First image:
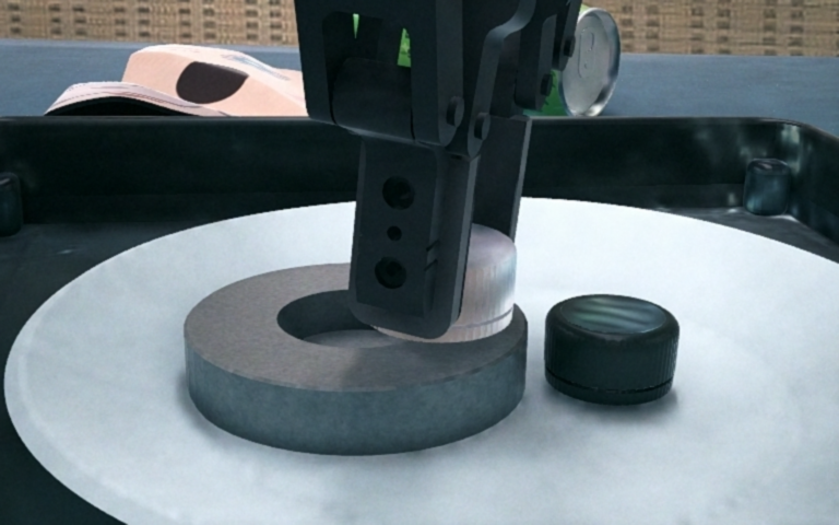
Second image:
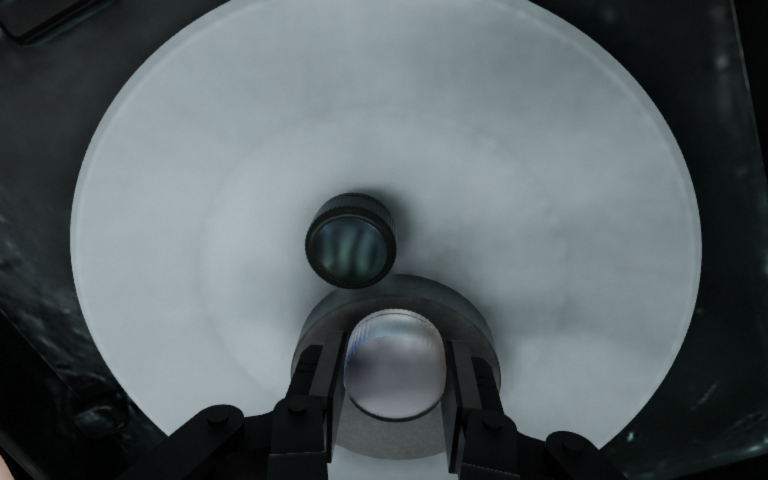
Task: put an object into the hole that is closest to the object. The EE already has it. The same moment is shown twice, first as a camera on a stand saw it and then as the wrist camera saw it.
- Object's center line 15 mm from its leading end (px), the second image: [394, 377]
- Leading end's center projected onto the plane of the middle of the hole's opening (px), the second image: [395, 342]
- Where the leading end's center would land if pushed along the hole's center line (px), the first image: [437, 327]
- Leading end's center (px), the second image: [395, 347]
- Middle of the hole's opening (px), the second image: [394, 385]
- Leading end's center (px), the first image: [437, 315]
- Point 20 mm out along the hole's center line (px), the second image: [393, 426]
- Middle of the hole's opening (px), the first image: [357, 316]
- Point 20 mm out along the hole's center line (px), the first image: [357, 230]
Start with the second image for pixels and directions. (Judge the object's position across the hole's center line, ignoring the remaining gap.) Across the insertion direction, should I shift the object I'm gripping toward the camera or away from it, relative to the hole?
I should shift it away from the camera.
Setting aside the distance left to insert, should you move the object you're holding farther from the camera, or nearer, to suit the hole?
Farther
